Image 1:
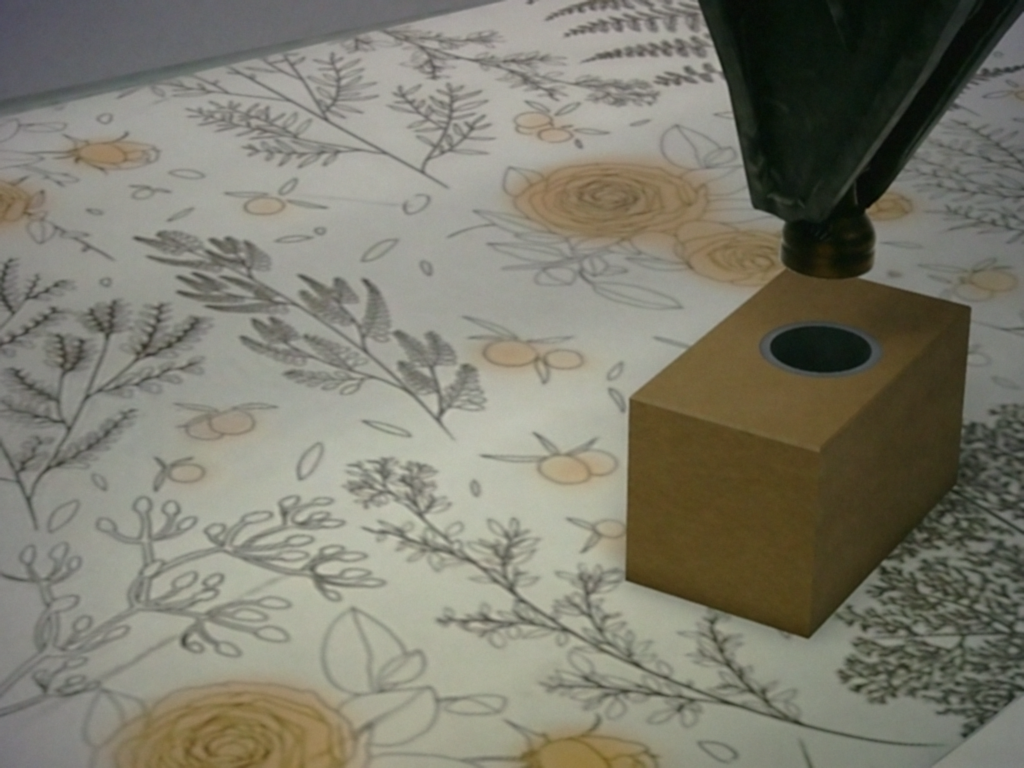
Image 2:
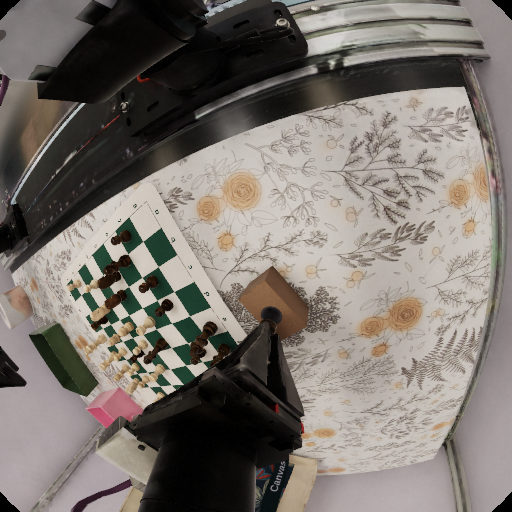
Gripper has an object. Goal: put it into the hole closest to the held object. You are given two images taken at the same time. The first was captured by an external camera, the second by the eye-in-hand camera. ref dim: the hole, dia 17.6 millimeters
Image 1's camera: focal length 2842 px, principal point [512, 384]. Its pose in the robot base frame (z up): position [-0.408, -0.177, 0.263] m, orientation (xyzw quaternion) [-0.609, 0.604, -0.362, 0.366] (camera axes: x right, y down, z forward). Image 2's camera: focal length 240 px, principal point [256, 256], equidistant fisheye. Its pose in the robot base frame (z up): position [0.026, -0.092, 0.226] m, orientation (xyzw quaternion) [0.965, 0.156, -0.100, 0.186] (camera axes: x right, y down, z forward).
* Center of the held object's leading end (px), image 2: [267, 325]
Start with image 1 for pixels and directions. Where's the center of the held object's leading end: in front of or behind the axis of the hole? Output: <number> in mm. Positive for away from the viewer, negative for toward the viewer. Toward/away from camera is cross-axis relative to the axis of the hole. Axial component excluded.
0
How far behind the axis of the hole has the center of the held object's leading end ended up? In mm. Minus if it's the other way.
0
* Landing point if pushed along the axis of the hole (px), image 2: [271, 315]
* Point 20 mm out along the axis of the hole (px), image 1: [826, 244]
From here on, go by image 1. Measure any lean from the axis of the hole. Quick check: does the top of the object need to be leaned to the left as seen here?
Yes.
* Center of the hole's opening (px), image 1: [820, 348]
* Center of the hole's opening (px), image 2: [271, 315]
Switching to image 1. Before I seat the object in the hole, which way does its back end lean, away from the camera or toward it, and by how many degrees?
Away from the camera, by 3 degrees.
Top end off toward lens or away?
away
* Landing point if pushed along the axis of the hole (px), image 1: [821, 348]
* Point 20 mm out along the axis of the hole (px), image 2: [266, 327]
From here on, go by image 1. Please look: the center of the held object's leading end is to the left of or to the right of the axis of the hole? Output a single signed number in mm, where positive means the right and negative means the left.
0
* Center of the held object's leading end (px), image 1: [826, 261]
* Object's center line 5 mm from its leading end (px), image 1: [829, 234]
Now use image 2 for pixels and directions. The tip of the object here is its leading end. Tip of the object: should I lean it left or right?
Right.
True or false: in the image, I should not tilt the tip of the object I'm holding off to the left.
True
